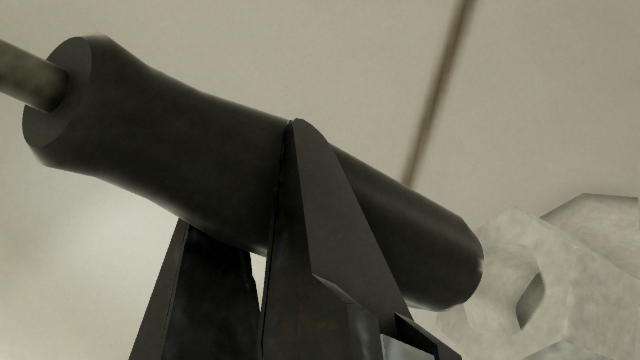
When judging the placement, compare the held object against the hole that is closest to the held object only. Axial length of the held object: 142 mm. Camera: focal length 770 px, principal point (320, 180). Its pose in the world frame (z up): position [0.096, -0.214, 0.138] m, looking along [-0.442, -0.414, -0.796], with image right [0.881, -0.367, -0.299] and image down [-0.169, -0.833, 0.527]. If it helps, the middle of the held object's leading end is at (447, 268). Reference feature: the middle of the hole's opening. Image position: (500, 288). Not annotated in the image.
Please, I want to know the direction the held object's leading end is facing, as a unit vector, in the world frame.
[0.21, -0.79, -0.58]
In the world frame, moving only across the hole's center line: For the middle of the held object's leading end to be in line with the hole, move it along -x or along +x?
-x
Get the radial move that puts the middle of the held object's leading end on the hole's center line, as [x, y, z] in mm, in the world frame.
[-4.5, 0.5, -3.4]
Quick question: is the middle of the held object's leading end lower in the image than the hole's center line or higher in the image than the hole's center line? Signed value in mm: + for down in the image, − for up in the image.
0.3
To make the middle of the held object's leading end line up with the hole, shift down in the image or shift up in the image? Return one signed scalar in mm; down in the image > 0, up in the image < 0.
-0.3
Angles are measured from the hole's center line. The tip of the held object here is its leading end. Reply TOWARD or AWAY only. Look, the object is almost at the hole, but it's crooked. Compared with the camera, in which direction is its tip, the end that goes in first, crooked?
AWAY
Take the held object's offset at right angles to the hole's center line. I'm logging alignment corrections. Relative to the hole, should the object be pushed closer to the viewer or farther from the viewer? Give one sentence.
It should be pushed farther from the viewer.
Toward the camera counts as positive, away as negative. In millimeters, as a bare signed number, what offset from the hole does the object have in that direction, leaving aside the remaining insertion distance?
5.6
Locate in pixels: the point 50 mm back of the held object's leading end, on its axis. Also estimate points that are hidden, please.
(251, 179)
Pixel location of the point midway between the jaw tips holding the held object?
(258, 150)
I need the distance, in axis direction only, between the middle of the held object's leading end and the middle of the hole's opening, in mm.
23.7 mm
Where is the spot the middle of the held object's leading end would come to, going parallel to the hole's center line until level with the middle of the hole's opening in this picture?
(521, 298)
